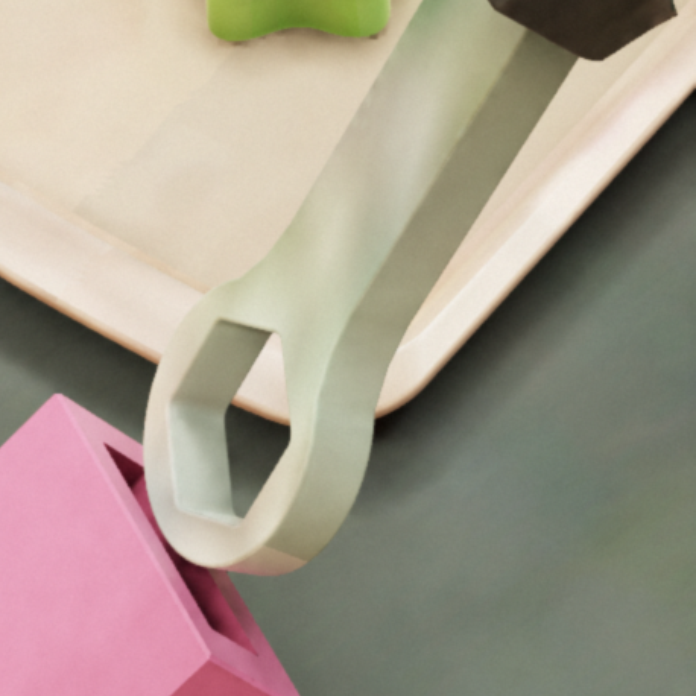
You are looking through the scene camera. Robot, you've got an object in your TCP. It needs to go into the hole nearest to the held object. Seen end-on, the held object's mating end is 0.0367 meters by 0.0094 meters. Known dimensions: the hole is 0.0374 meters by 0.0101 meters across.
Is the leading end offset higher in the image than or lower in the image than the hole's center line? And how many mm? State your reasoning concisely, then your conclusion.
Leading end at (189, 536), hole at (179, 546)
Gap along the axis ≈ 2.0 mm
Pushed straight in, it lands at (178, 546)
Its miss has a component of 0.6 px toward the top of the picture
Scale that way ≈ 7.76 px/mm
Offset = 0.6 / 7.76 = 0.1 mm
Final answer: 0.1 mm higher
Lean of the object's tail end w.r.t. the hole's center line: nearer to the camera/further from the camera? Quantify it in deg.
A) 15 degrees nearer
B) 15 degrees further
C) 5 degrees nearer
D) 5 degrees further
A
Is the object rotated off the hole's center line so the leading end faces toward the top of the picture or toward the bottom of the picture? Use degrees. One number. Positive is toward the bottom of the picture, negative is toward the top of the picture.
13
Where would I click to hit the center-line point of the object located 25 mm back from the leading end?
(281, 387)
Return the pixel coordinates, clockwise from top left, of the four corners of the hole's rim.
(101, 441), (149, 470), (259, 657), (211, 628)
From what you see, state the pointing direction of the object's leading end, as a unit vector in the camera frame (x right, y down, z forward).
[-0.45, 0.74, 0.50]
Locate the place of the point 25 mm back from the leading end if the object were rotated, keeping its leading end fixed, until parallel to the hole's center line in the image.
(327, 404)
